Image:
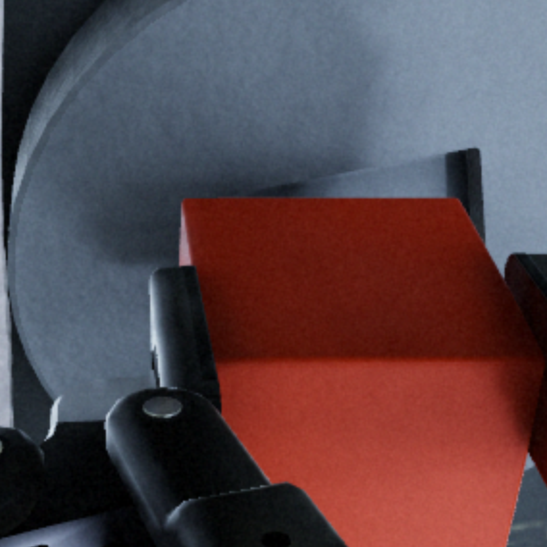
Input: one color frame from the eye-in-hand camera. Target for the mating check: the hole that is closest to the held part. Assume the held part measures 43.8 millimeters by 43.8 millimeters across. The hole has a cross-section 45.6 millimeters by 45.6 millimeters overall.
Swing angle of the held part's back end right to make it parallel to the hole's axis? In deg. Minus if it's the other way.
-1
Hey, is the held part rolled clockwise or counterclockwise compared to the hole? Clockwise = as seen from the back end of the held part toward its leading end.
clockwise
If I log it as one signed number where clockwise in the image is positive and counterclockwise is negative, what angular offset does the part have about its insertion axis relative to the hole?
13°
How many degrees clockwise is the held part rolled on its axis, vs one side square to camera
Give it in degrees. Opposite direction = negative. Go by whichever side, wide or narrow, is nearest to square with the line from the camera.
18
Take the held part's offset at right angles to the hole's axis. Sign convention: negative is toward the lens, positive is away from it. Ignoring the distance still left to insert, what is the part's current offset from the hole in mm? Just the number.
-13
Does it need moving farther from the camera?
Yes.
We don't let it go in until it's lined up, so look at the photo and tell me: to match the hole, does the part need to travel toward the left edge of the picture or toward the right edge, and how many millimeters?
Toward the right edge, 11 mm
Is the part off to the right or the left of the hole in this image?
The left
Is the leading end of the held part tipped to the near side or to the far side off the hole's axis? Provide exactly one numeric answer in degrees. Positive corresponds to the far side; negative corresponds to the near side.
4
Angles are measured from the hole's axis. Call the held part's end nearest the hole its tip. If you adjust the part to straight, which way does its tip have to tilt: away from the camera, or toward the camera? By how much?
Toward the camera, 4 degrees
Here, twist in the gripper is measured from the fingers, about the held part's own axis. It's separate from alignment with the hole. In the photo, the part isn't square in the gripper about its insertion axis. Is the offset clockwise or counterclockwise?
Clockwise
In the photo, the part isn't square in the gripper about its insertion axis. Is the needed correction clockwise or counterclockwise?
Counterclockwise
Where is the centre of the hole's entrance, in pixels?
(362,274)
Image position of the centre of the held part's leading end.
(308,311)
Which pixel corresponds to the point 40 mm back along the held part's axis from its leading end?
(354,474)
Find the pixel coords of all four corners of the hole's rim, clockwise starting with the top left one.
(221,196), (480,146), (491,345), (259,387)
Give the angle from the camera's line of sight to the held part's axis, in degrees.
35 deg
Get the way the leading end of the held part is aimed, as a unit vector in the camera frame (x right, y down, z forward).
[-0.03, -0.50, 0.86]
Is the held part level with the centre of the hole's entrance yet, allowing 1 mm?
no
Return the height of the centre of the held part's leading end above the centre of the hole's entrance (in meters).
0.023 m
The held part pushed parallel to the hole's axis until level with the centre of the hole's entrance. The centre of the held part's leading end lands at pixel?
(289,235)
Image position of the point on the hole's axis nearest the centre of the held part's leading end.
(388,352)
